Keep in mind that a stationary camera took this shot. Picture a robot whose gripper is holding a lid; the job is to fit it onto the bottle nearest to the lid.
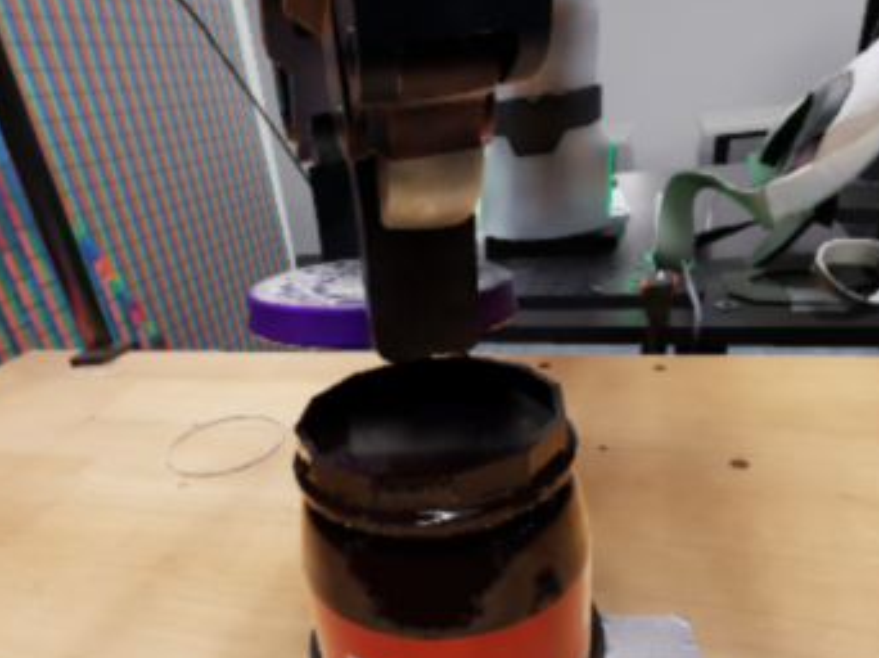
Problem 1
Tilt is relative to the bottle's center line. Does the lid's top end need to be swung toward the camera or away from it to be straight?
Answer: The top end needs to be swung toward the camera.
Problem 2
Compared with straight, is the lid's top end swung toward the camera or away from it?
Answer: The top end is swung away from the camera.
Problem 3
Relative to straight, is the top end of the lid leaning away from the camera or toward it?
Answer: It leans 5 degrees away from the camera.
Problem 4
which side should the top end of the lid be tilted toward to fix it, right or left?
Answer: left
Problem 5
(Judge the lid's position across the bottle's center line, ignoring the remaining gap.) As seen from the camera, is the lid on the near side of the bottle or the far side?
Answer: far
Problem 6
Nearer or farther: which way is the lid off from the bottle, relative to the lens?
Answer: Farther
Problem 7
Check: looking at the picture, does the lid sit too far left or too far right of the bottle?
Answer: Too far left
